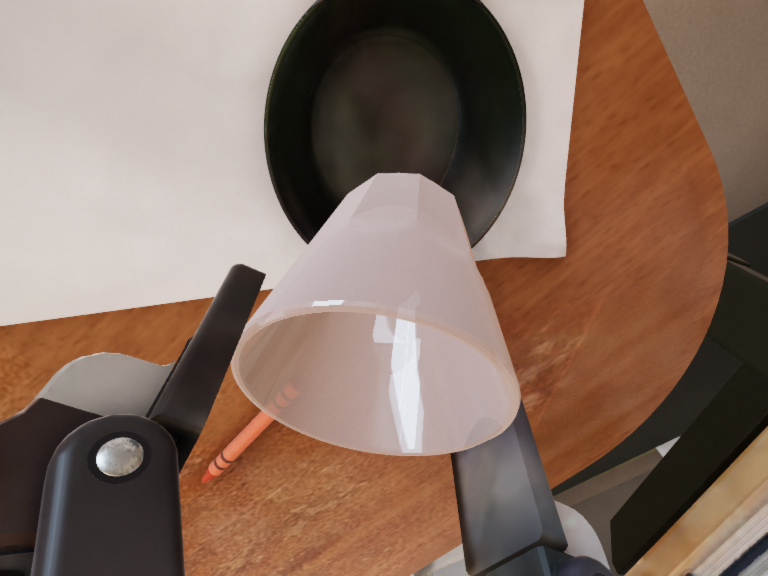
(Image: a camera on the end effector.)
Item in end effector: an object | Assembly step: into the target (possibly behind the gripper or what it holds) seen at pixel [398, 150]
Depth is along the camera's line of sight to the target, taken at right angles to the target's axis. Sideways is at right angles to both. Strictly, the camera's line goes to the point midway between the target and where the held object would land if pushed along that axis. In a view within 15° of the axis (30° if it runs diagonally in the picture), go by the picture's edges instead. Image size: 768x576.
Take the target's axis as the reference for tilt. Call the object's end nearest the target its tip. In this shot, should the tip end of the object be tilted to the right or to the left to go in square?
It should be tilted to the left.
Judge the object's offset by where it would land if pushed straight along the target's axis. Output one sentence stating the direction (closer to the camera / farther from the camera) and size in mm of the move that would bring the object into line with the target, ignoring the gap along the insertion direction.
Move it 14 mm closer to the camera.
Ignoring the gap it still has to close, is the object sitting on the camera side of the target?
No
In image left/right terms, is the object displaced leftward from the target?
Yes
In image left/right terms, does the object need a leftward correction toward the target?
No
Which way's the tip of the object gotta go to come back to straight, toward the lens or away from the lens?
Away
